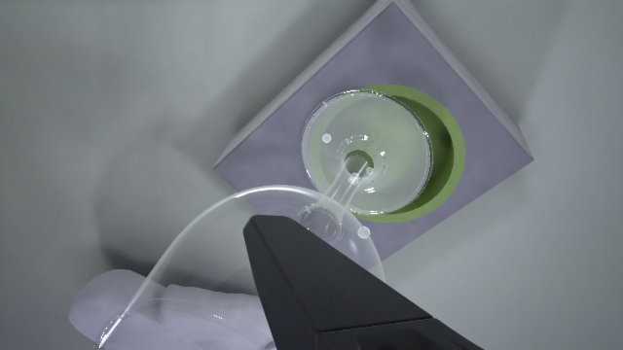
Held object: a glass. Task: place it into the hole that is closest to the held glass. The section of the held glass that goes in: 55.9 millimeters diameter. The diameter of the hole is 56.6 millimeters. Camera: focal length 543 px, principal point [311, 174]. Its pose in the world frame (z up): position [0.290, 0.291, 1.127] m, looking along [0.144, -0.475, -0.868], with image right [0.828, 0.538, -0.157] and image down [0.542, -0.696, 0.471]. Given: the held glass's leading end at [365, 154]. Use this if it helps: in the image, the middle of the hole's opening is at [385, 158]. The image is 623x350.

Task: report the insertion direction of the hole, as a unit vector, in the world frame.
[0.00, 0.00, -1.00]
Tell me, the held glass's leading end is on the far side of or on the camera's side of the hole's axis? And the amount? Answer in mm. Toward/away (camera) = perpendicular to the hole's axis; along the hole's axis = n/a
3 mm to the camera's side
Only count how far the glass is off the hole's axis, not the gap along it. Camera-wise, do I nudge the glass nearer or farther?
farther
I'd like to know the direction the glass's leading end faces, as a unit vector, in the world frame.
[0.17, 0.02, -0.99]
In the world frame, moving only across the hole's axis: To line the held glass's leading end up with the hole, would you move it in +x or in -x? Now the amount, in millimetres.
9 mm +x
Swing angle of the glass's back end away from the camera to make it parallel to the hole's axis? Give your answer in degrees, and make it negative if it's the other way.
+4
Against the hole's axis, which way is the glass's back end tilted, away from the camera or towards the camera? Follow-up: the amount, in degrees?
4° towards
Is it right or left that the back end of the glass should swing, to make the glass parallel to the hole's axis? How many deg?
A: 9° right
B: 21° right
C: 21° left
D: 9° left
A
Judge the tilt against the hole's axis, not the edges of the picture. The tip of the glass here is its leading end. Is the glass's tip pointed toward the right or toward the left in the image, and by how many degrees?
Toward the right, 9°
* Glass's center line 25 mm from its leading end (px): [350, 177]
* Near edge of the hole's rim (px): [394, 95]
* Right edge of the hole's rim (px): [453, 166]
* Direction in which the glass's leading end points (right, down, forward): [0.31, -0.38, 0.87]
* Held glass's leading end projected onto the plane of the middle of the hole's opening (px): [365, 148]
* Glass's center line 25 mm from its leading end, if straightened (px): [360, 183]
